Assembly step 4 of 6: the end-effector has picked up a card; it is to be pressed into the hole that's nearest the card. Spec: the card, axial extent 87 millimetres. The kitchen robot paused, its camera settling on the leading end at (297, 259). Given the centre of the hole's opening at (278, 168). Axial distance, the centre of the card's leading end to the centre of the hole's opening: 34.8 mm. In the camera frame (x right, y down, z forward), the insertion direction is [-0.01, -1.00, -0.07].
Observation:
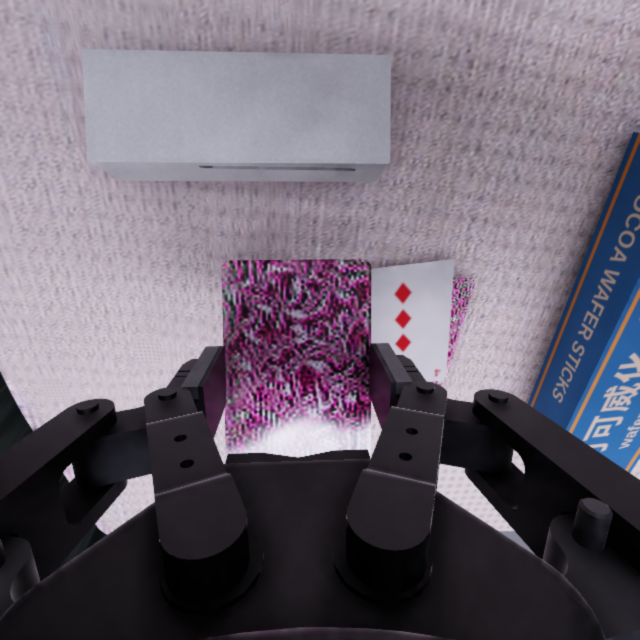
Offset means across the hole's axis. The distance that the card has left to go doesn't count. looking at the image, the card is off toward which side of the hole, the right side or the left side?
the right side

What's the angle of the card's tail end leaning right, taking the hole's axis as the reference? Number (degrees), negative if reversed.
0.1

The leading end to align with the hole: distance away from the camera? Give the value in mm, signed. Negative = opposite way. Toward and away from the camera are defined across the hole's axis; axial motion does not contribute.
3.2

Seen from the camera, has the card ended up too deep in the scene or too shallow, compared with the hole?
Too shallow

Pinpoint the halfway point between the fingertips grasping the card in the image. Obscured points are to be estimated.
(299, 370)

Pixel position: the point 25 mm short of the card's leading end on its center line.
(298, 325)

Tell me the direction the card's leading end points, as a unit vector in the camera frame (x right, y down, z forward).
[-0.01, -1.00, -0.07]

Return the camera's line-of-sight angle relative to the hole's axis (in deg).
73.0

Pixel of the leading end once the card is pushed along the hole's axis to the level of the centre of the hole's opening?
(296, 165)

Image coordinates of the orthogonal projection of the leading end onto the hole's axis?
(280, 260)
